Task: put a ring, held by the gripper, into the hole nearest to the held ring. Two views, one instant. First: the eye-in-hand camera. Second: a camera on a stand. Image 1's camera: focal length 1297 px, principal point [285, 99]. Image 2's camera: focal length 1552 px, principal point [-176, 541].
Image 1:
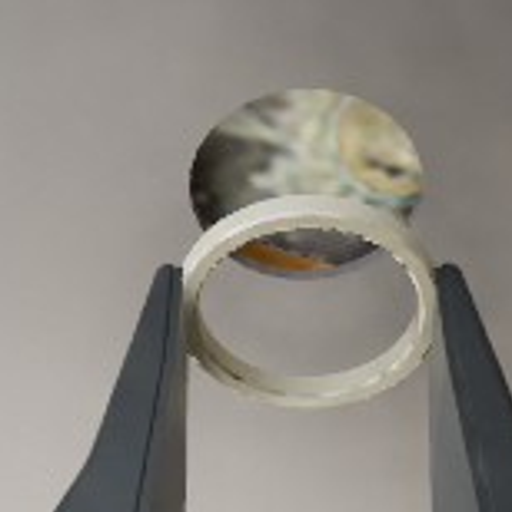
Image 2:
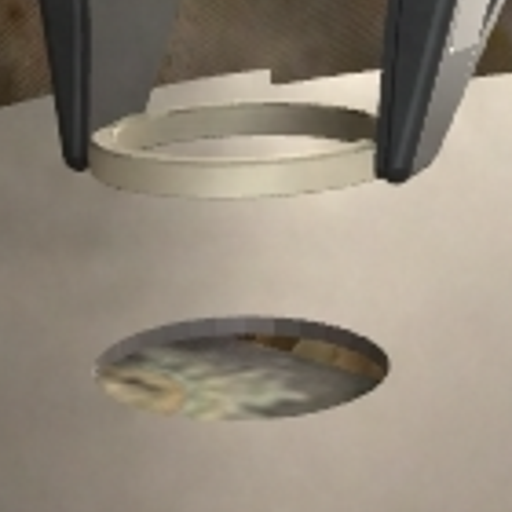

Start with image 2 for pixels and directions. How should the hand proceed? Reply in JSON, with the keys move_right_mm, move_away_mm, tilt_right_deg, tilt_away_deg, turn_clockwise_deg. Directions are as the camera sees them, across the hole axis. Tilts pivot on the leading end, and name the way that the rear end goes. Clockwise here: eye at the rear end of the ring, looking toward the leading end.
{"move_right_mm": -0.2, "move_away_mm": -0.2, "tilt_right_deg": -1, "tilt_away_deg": -2, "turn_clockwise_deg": 0}
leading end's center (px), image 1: [308, 296]
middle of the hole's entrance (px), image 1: [306, 188]
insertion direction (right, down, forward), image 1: [0.00, -0.52, 0.86]
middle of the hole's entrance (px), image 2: [237, 364]
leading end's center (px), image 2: [242, 162]
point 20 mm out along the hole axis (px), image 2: [239, 178]
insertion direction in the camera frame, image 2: [0.11, 0.89, 0.45]
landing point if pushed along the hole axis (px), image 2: [240, 363]
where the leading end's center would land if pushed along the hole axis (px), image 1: [305, 190]
